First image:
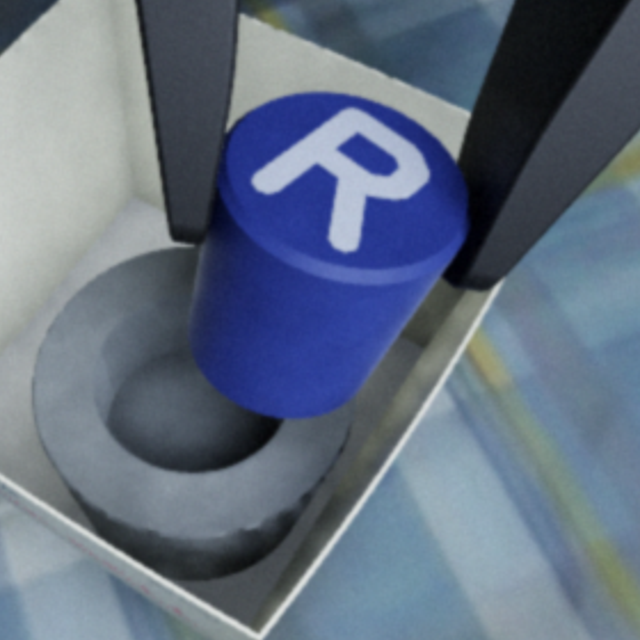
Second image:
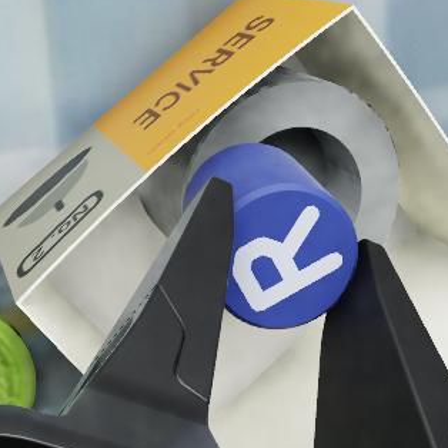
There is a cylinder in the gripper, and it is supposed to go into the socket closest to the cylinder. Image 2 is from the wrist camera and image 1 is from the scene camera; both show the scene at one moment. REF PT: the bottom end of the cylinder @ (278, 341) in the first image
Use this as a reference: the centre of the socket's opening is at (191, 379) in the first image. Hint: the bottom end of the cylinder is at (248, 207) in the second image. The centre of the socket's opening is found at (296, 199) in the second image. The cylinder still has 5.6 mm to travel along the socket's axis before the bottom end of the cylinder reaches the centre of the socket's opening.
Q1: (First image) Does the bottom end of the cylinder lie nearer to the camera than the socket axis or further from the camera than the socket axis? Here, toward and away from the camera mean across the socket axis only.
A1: Further
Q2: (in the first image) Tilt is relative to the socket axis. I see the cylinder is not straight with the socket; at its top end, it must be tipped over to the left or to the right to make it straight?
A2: It must be tipped to the left.
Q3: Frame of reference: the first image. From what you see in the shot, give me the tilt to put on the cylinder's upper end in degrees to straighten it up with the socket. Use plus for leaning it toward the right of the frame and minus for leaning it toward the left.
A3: -7°
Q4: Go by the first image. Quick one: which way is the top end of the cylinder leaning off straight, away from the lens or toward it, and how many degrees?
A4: Away from the lens, 6°
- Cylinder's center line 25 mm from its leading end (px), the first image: (336, 203)
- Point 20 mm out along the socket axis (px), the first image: (191, 303)
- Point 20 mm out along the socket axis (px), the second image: (338, 226)
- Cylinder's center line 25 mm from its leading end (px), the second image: (278, 253)
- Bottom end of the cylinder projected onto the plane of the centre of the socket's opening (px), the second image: (238, 200)
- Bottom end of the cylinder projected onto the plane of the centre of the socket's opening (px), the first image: (273, 360)
